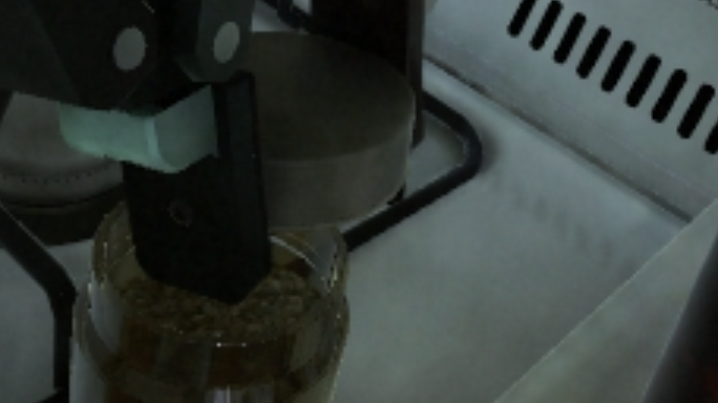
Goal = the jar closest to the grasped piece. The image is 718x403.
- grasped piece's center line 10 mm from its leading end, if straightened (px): (289, 107)
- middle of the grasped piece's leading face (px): (281, 154)
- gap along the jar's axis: 2.9 mm
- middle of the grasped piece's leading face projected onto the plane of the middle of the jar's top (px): (279, 167)

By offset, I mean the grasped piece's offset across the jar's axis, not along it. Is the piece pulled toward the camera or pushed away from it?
pushed
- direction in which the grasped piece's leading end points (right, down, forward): [-0.15, 0.88, 0.46]
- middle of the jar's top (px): (225, 249)

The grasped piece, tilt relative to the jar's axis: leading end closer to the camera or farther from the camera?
closer

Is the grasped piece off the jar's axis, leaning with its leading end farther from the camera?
no
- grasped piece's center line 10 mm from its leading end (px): (284, 105)

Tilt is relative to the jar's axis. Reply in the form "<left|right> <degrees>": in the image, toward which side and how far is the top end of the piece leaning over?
left 5

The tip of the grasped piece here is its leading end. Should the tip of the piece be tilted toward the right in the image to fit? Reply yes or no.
no
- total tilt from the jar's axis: 6 degrees
